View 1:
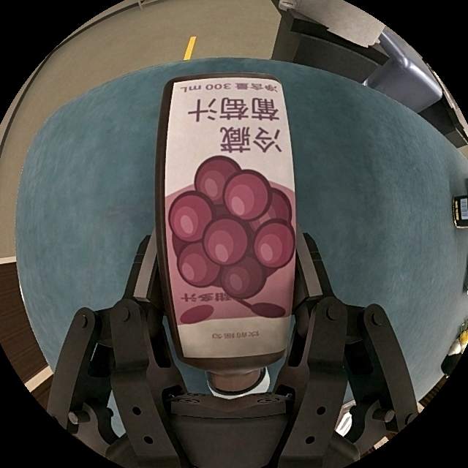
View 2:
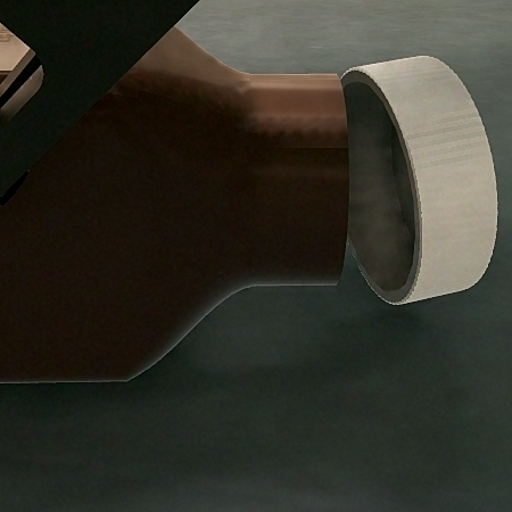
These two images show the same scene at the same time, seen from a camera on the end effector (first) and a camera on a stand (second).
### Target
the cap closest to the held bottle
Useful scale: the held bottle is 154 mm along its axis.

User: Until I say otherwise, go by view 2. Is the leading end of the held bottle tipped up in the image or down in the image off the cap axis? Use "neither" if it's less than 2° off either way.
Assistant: Down
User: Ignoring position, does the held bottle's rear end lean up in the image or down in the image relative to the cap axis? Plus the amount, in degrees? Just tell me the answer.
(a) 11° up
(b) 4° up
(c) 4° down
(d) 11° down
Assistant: a
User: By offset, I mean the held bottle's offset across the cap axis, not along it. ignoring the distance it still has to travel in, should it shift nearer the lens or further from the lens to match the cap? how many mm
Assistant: further from the lens, 2 mm
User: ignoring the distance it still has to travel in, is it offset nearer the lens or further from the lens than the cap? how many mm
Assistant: nearer the lens, 2 mm
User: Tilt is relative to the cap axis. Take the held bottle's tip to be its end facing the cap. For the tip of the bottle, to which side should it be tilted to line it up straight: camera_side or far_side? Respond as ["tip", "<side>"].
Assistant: ["tip", "far_side"]
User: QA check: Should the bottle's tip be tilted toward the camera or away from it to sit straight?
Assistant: The tip should be tilted 10° away from the camera.
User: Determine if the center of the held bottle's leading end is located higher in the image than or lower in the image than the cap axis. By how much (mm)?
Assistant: 2 mm higher
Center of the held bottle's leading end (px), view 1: (232, 370)
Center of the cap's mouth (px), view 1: (236, 373)
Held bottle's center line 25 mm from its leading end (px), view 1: (231, 342)
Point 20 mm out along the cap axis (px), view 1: (227, 353)
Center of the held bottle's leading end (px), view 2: (333, 180)
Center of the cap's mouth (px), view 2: (370, 188)
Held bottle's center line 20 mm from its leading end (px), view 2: (213, 181)
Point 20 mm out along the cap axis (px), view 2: (257, 210)
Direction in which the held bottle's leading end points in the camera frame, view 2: [1.00, -0.01, 0.04]
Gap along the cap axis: 7 mm
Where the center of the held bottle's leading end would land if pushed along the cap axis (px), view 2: (371, 173)
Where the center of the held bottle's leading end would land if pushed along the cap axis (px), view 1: (235, 376)
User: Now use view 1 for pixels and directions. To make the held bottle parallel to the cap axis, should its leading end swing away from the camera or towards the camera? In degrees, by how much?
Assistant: 8° towards
